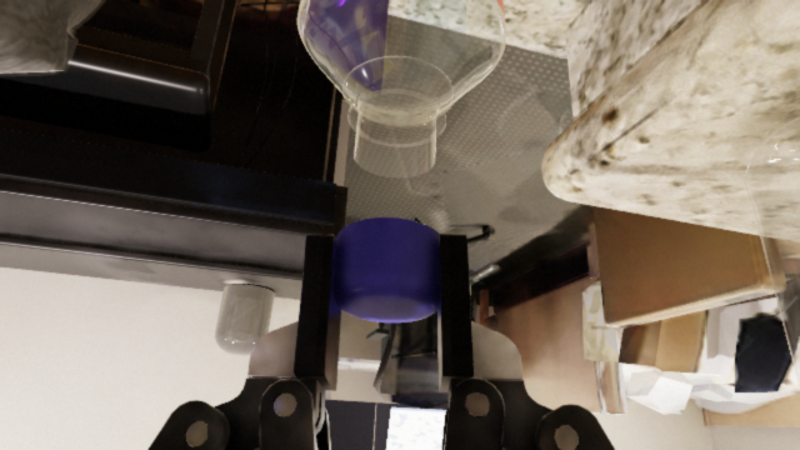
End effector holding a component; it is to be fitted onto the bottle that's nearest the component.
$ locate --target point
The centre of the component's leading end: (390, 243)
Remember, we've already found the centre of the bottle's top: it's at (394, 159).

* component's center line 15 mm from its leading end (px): (387, 291)
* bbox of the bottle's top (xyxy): [354, 138, 435, 178]
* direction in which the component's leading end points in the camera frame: [0.04, -0.88, 0.48]
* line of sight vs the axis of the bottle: 61°
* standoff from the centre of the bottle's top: 0.0283 m
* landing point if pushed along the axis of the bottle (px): (395, 156)
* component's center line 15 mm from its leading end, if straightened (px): (387, 293)

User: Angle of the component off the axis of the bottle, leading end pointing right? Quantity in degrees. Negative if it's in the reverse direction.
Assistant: 0

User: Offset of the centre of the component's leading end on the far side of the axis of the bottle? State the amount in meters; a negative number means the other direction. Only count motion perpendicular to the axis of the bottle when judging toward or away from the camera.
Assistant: -0.0019

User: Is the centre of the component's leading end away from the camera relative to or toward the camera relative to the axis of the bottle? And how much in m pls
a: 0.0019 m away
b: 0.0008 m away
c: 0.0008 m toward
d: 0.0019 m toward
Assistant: d

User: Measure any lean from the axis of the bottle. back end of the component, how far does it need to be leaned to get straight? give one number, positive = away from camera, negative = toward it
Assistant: +7°

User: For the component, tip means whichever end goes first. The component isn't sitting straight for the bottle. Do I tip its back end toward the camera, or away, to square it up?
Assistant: Away
